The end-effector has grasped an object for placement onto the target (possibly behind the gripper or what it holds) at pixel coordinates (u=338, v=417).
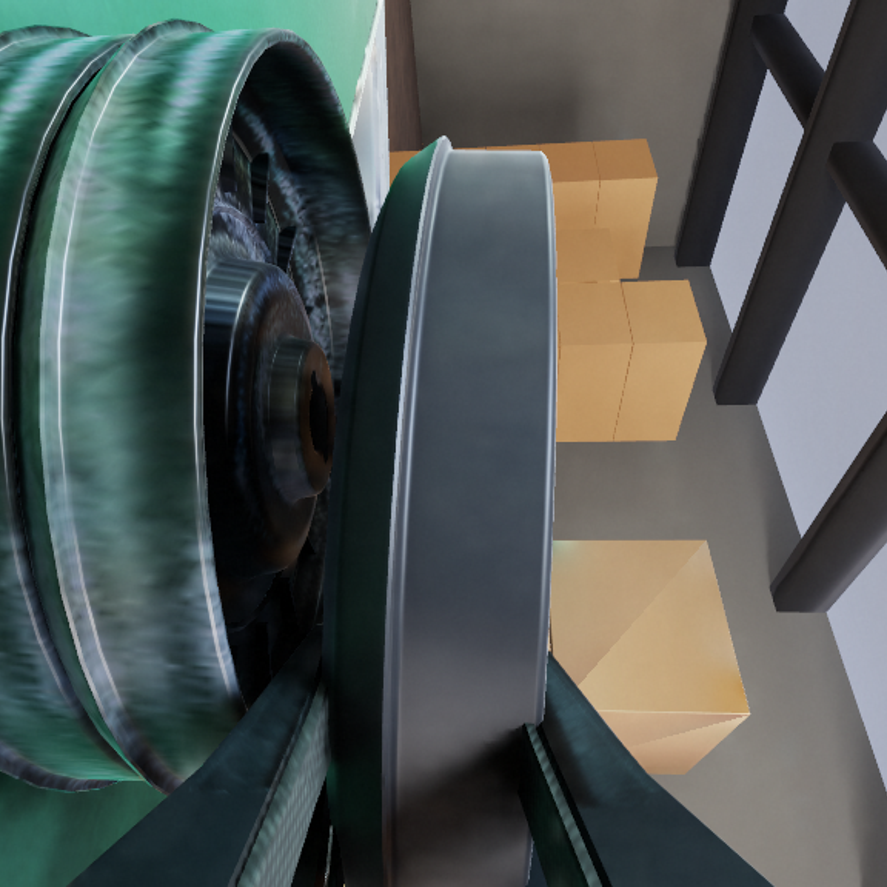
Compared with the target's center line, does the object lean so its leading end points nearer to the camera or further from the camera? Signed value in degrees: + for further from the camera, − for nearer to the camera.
0

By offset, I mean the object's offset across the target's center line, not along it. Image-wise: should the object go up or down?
Up
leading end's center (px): (393, 517)
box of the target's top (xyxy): [197, 27, 387, 795]
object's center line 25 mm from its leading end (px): (519, 525)
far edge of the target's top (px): (387, 433)
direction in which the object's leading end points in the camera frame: [-0.99, -0.05, 0.09]
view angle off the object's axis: 83°
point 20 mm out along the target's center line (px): (436, 416)
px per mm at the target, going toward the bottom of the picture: 4.9
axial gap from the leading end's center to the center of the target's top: 11 mm
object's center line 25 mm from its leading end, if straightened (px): (519, 517)
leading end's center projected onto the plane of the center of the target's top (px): (339, 518)
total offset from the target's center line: 20 mm
